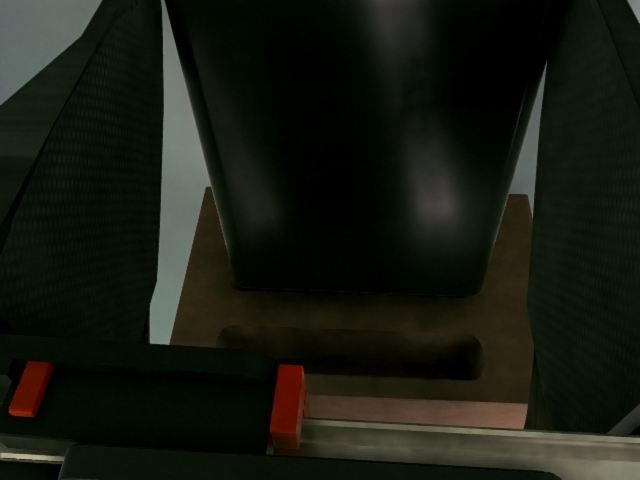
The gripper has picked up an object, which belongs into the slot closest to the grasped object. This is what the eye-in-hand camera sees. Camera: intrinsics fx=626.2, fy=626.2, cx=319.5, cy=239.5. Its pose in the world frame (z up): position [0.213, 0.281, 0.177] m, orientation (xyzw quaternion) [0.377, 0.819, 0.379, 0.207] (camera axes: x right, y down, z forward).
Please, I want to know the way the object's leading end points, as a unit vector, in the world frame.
[0.75, 0.66, 0.00]
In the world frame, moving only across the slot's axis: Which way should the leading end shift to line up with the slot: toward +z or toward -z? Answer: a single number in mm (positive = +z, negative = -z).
-7.5
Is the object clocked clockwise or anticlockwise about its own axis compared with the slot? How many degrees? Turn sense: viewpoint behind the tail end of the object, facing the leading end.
1° clockwise
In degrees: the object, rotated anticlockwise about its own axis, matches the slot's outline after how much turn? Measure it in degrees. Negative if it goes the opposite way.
1
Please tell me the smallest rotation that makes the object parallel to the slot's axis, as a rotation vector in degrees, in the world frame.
[0, 0, -1]
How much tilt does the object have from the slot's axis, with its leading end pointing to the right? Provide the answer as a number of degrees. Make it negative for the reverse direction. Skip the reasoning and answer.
1
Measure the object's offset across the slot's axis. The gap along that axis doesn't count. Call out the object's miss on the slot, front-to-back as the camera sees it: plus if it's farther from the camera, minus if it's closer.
-7.4 mm
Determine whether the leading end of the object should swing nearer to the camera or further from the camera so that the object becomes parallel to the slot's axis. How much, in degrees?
0°
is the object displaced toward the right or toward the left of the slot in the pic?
toward the right
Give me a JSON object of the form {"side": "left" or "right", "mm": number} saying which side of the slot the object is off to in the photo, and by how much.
{"side": "right", "mm": 1.9}
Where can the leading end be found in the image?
[356, 282]
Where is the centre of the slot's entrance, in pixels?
[350, 274]
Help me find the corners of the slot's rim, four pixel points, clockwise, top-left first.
[232, 252], [471, 259], [476, 298], [225, 290]
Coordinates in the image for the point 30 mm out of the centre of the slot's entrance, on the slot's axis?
[352, 212]
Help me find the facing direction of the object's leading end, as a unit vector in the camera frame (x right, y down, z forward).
[0.04, 0.63, 0.78]
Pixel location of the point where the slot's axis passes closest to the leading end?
[350, 263]
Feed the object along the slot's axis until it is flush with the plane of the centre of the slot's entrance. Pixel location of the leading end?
[355, 294]
